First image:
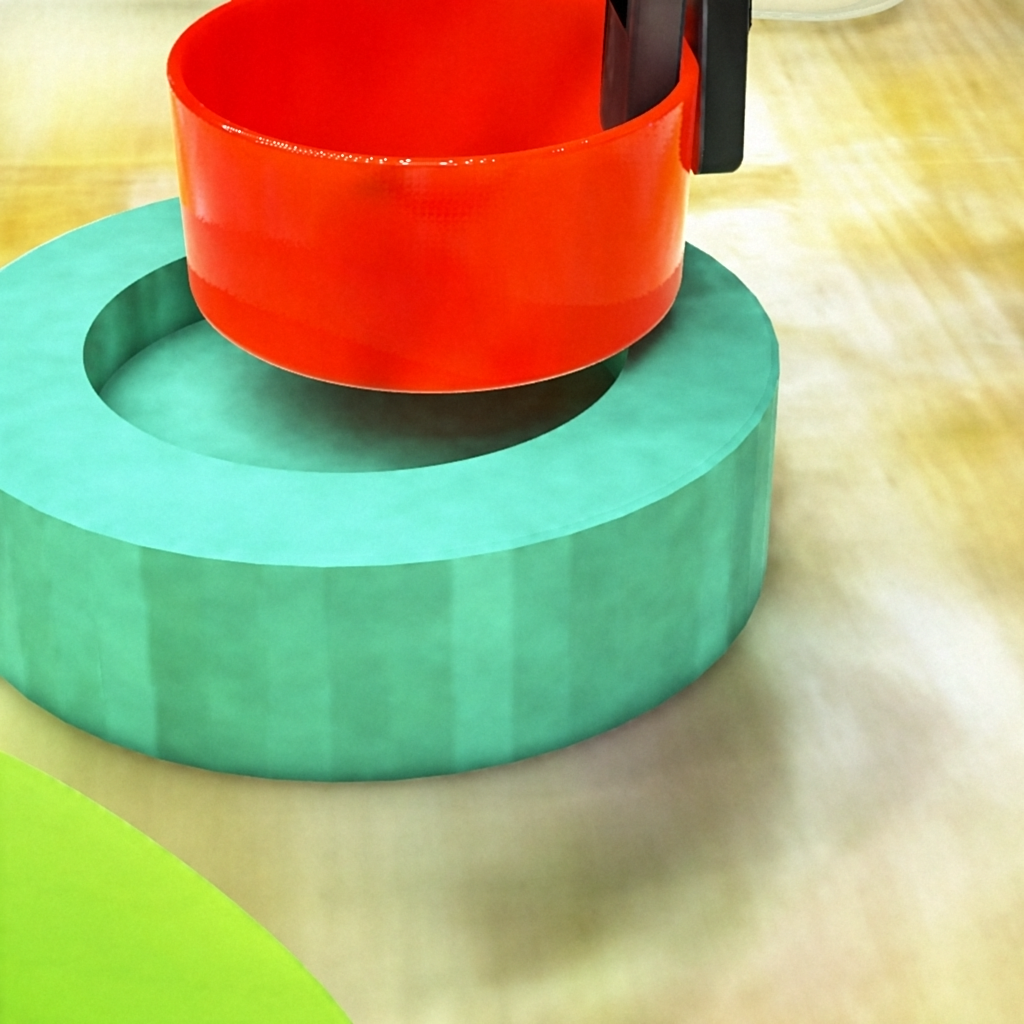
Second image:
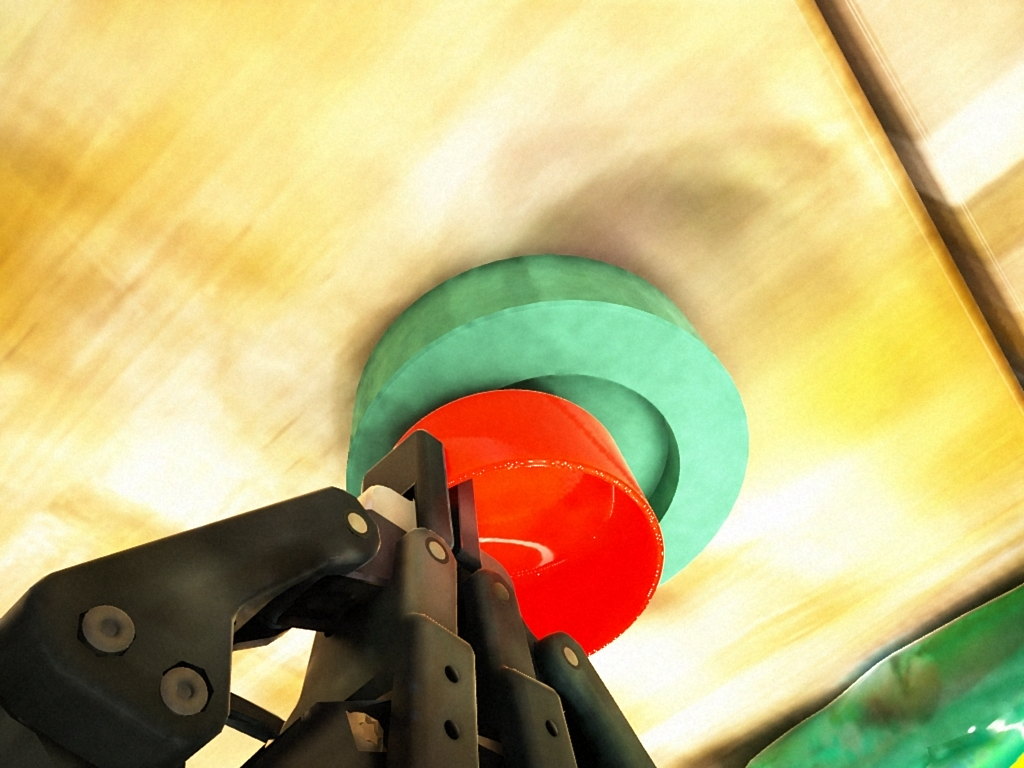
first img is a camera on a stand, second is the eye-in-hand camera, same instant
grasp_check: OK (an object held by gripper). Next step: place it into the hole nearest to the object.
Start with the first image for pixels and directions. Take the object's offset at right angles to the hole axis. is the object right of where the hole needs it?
yes
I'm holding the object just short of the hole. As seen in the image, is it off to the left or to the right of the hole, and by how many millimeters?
To the right, 11.6 mm
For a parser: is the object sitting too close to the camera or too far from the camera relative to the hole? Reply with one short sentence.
It is too far from the camera.
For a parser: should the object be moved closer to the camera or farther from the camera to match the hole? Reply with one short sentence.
It should be moved closer to the camera.
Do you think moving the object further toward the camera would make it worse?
No
